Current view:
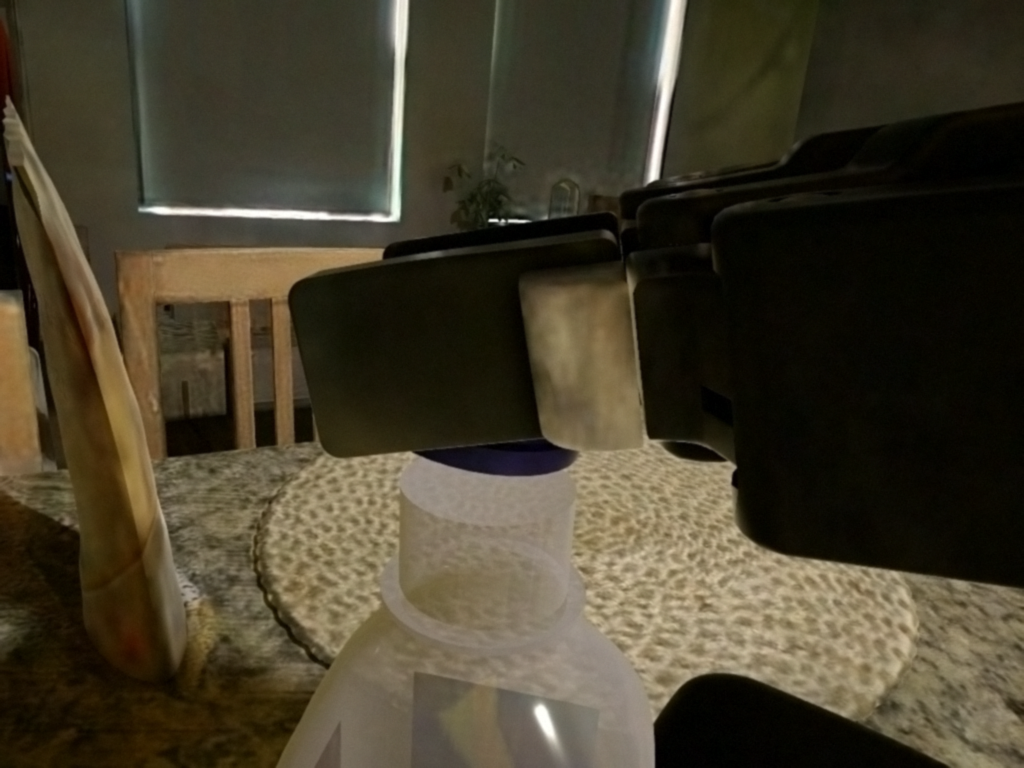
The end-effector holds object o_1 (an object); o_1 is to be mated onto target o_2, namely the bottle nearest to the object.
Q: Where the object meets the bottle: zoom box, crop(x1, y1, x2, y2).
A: crop(280, 310, 660, 690)
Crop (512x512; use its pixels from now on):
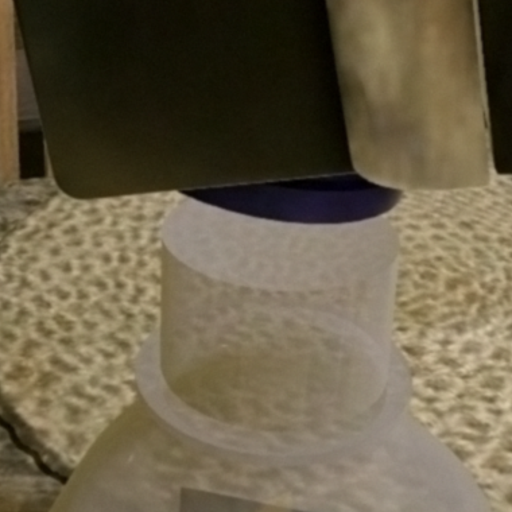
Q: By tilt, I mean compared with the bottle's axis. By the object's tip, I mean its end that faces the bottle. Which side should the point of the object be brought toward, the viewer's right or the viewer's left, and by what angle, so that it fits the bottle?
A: The viewer's right, 7.9°
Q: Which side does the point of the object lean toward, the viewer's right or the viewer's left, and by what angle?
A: The viewer's left, 7.9°
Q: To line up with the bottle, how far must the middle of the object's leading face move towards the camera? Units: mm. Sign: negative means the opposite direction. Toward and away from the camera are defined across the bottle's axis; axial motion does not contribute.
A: 0.3
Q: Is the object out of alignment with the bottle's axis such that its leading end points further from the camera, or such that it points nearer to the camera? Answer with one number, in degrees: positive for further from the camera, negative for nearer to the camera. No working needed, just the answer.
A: 1.2
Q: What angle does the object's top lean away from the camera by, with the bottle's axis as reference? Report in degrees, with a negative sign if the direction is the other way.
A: -1.2
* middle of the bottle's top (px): (281, 231)
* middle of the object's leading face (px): (264, 155)
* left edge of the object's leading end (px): (121, 126)
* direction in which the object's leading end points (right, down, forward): [-0.22, 0.92, 0.32]
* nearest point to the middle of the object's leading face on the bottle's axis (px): (287, 158)
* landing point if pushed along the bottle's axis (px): (258, 228)
